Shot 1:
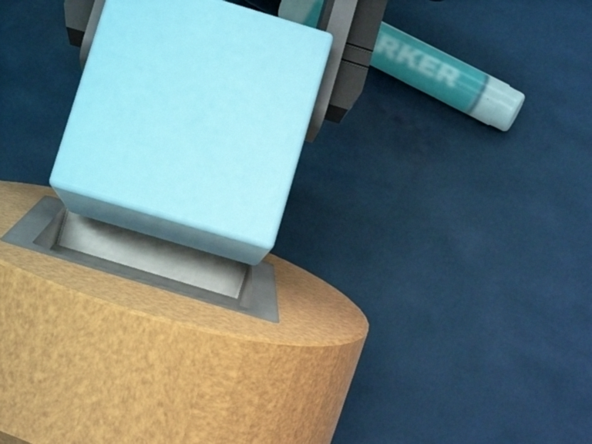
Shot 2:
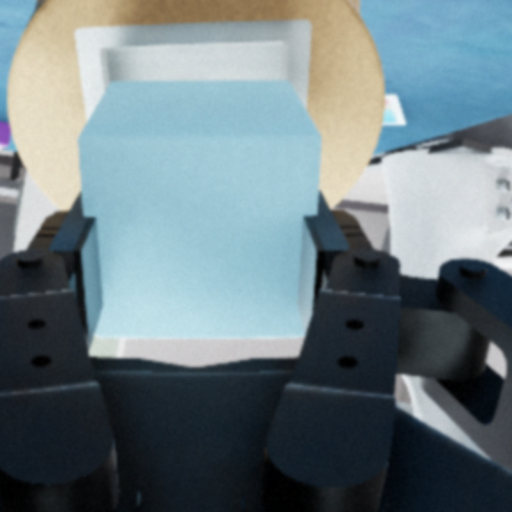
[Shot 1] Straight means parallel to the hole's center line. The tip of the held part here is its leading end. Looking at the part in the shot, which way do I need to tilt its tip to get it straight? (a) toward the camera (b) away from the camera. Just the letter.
b
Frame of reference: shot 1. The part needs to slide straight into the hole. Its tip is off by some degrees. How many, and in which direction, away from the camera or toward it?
16.6 degrees, toward the camera.
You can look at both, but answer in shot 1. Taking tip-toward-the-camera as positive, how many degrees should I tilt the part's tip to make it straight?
-16.6 degrees
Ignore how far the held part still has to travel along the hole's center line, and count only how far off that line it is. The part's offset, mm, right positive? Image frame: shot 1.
1 mm
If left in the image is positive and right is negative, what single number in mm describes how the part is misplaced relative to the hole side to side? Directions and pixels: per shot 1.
-1 mm
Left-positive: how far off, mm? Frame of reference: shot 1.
-1 mm
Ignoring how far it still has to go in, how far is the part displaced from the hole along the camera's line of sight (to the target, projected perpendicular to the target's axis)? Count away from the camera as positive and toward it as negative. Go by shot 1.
-9 mm
